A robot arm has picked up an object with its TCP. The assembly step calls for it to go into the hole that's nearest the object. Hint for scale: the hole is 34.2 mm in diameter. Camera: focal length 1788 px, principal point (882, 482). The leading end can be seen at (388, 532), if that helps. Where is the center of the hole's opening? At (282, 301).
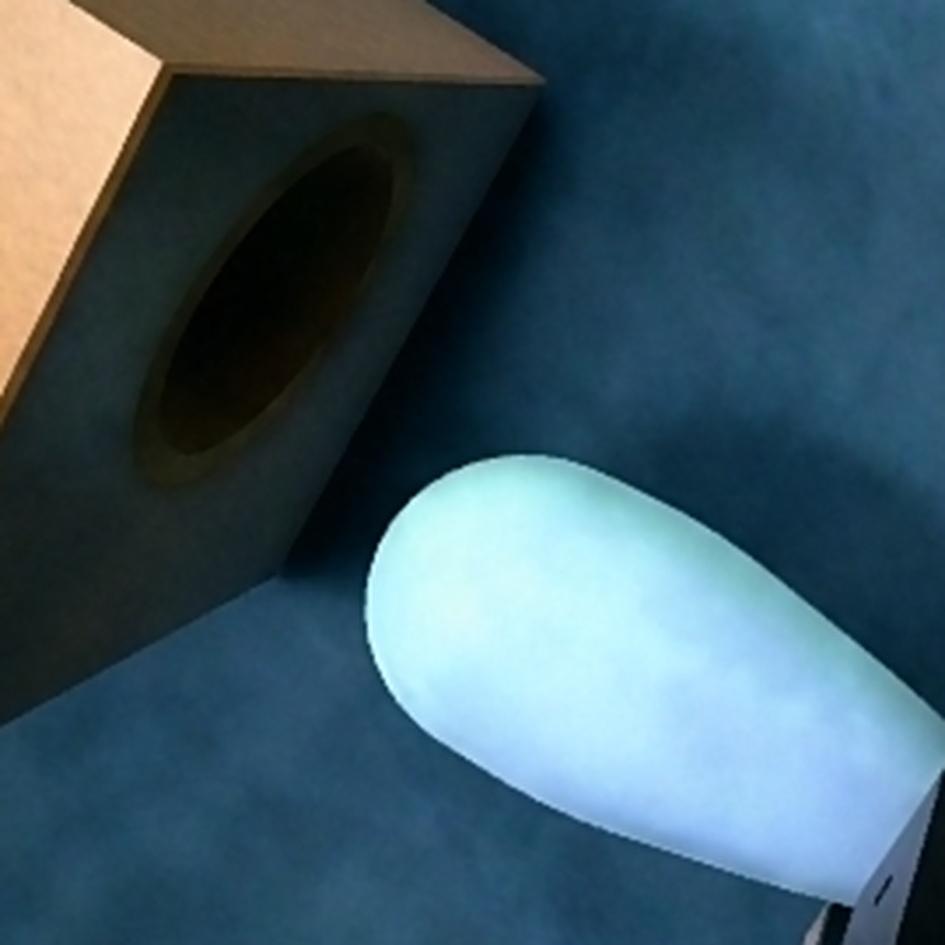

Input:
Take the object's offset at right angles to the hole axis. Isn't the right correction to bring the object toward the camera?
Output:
Yes
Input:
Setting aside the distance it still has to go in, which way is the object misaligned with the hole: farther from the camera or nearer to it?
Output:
Farther
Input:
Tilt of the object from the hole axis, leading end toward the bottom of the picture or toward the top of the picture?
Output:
Down
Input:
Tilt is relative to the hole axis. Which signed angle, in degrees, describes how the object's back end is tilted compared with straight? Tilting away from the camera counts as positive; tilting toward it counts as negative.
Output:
+7°
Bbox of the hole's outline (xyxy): [158, 144, 393, 455]
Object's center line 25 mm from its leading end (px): (612, 655)
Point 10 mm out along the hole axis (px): (372, 359)
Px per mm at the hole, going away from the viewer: 3.6
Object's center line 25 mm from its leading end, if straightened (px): (602, 670)
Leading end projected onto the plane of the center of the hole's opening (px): (232, 431)
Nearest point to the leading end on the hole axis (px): (446, 407)
